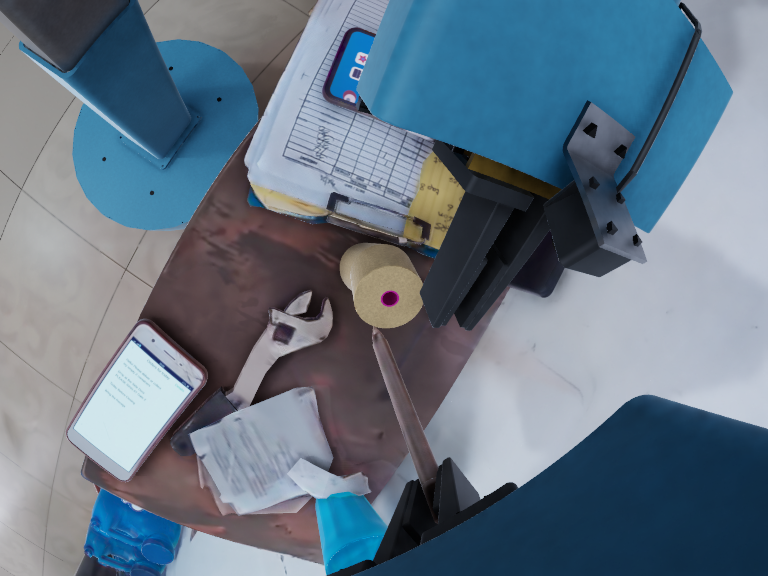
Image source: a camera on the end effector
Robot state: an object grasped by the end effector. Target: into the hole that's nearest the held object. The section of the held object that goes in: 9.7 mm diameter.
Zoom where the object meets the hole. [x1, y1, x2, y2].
[320, 270, 420, 370]
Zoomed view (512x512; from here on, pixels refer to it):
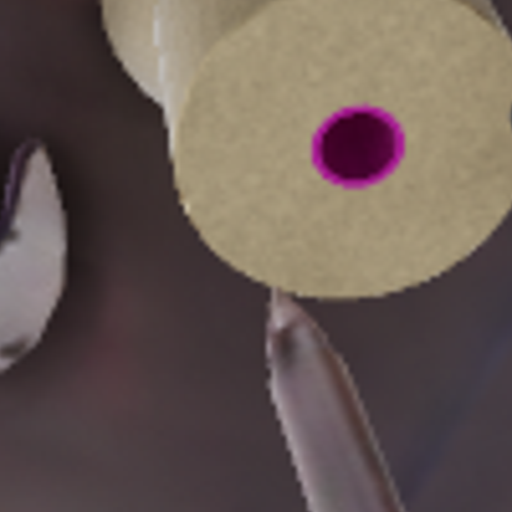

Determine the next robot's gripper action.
Swing the object's rear end 4° left, pivoting on its leading end. Move the object 15 mm right and 12 mm closer to the camera. Then push it straight in.
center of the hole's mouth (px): (358, 147)
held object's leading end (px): (275, 288)
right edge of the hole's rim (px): (396, 136)
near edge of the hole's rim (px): (349, 114)
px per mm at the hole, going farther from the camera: 6.5
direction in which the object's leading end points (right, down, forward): [-0.22, -0.46, 0.86]
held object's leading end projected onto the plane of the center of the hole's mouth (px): (266, 249)
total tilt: 4°
